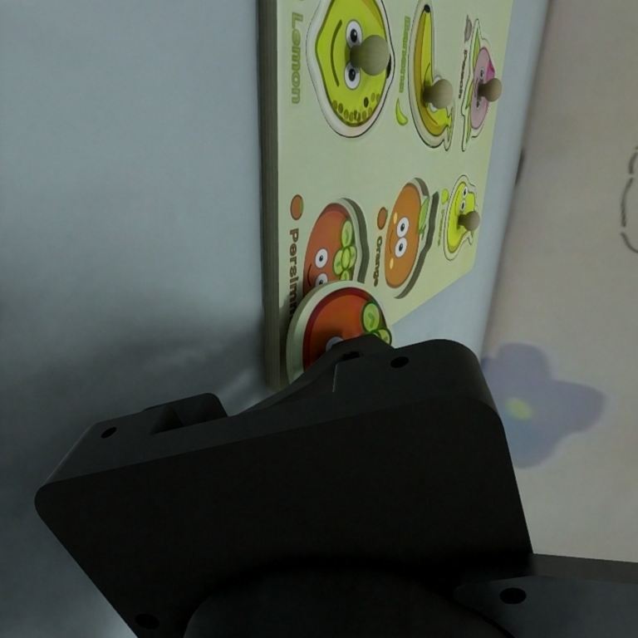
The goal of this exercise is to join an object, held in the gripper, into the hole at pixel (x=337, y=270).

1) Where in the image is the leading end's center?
x=340, y=352
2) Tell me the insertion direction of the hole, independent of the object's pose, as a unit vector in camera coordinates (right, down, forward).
[-0.83, -0.23, 0.51]
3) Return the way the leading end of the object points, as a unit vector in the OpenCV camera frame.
[-0.59, -0.13, 0.79]
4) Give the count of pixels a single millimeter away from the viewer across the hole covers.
1.3
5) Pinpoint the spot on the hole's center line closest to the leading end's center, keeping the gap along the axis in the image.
x=368, y=276
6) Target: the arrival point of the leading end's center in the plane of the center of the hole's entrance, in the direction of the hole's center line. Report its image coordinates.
x=310, y=342
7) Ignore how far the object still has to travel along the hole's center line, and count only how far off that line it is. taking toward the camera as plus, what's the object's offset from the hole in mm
+6.2 mm
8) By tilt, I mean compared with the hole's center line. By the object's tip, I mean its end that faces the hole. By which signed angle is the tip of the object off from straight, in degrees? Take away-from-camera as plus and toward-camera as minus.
+22.1°
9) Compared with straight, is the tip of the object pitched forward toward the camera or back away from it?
The tip is pitched back away from the camera.
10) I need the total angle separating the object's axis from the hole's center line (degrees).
22.2 degrees
